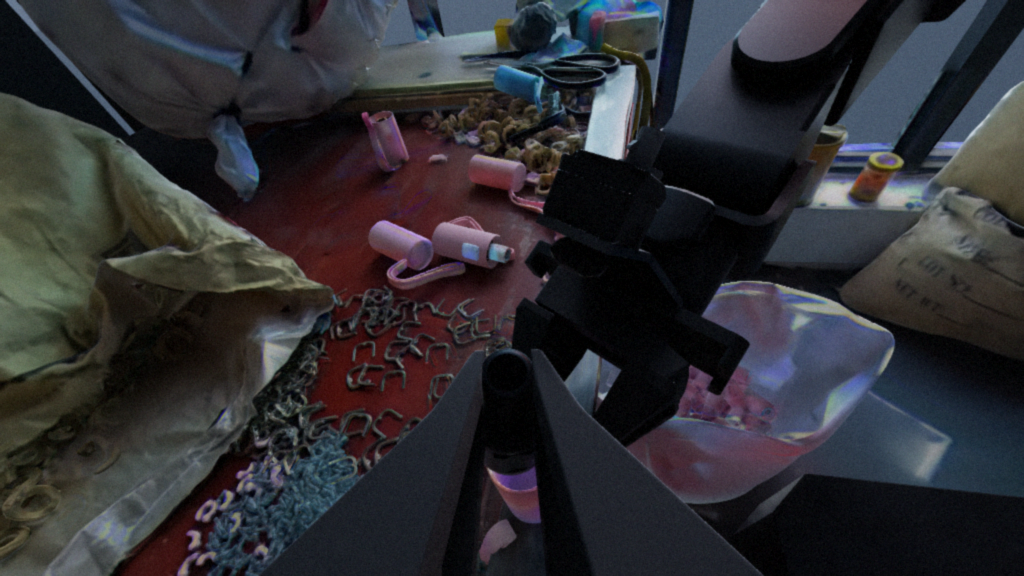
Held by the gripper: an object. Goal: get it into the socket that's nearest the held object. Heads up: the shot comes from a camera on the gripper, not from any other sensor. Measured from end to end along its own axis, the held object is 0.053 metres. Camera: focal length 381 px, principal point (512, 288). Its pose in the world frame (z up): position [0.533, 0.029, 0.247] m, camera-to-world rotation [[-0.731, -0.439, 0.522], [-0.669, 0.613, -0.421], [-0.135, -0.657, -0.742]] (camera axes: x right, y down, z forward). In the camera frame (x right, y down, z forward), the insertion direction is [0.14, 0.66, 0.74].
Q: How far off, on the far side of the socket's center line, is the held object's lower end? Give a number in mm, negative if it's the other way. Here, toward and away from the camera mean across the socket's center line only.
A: -2.0

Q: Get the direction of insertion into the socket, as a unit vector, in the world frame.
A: [0.00, 0.00, -1.00]

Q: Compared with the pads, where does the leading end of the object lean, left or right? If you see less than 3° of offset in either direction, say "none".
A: none

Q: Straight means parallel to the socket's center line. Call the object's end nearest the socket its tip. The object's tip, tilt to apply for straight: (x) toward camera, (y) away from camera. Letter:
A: x

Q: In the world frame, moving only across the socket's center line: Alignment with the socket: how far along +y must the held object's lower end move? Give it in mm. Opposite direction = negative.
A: -2.1

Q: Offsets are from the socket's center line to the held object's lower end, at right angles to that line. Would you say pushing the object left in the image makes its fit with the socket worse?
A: Yes

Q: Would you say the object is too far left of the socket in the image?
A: Yes

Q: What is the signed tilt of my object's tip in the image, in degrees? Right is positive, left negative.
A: -5°
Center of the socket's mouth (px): (520, 454)
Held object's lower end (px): (510, 435)
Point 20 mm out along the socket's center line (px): (514, 437)
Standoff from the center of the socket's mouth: 28.2 mm
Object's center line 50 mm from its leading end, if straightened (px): (484, 366)
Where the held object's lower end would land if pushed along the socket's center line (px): (519, 460)
